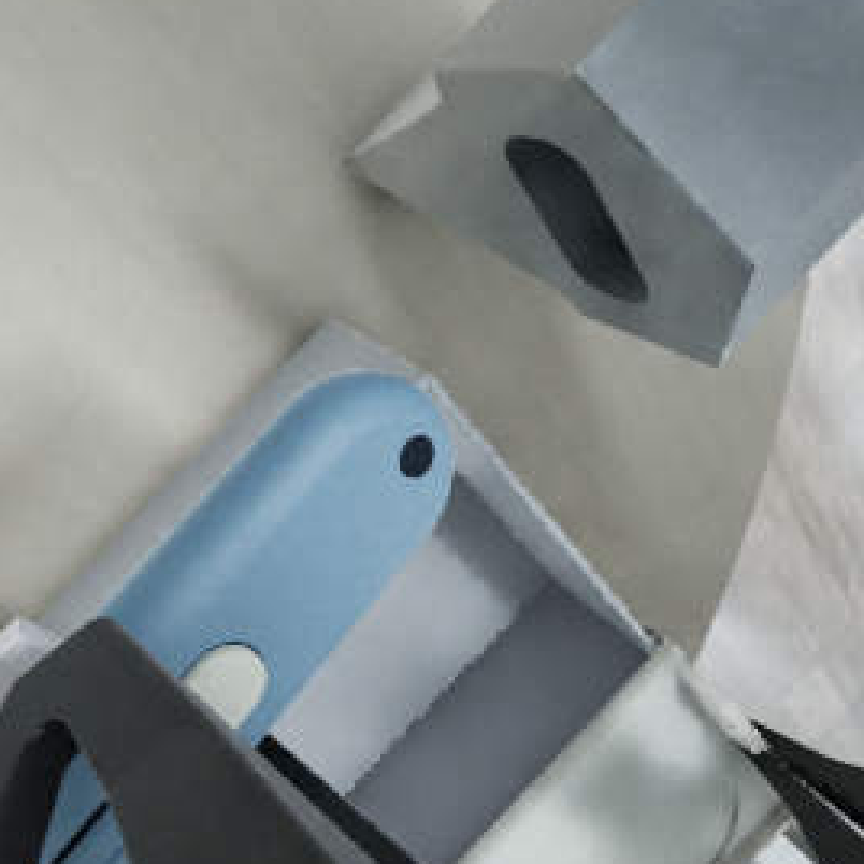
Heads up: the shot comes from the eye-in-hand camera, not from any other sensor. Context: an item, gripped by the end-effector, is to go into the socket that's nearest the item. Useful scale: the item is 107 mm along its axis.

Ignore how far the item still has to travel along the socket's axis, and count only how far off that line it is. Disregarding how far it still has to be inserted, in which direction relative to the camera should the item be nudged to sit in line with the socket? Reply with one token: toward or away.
away
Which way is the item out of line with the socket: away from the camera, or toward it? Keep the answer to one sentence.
It is out of line toward the camera.
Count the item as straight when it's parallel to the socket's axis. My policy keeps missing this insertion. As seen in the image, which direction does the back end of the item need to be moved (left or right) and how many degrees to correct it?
Left, 2 degrees
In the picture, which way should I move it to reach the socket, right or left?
left
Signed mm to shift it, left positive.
1 mm
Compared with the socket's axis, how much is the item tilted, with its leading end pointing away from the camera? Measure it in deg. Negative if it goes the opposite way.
13
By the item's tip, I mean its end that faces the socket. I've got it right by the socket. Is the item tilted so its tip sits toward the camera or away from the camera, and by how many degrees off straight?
Tip away from the camera, 13°
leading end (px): (423, 399)
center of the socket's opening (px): (577, 225)
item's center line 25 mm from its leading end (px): (314, 526)
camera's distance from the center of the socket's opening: 13.8 cm
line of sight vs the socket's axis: 68 degrees
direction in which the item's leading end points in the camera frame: [0.64, -0.74, 0.22]
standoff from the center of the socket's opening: 39 mm
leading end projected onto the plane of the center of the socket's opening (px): (606, 206)
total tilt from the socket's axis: 13 degrees
